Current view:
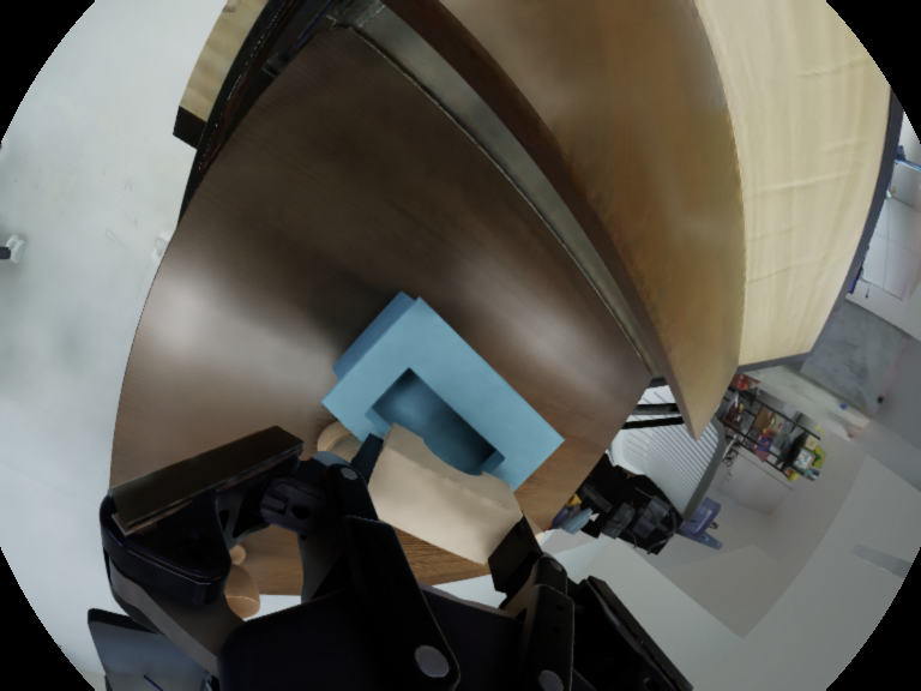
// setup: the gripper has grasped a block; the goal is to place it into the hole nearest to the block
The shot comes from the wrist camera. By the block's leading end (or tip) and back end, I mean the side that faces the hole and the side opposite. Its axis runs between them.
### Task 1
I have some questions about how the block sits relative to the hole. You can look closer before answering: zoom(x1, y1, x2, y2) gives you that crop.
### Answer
zoom(280, 340, 570, 630)
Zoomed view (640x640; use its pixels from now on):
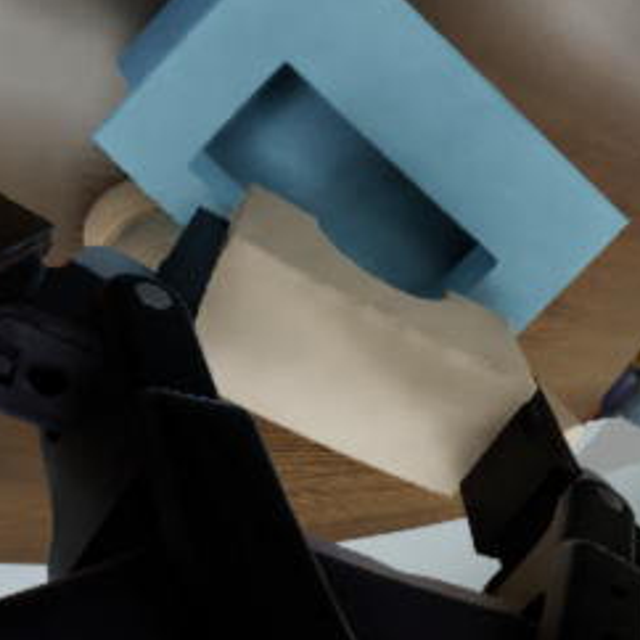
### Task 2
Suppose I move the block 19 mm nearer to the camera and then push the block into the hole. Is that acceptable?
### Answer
Not yet. Swing the block's back end 4° nearer to the camera, pivoting on its leading end. Twist it 13° clockwise, as seen from its back end. Then make that move, and slide it straight in.
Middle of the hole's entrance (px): (344, 217)
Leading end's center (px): (347, 309)
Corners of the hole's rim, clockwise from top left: (285, 59), (500, 261), (401, 356), (185, 164)
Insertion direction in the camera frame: [-0.07, -0.01, 1.00]
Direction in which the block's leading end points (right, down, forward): [-0.07, -0.07, 0.99]
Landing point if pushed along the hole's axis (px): (347, 302)
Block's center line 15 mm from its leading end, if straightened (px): (348, 339)
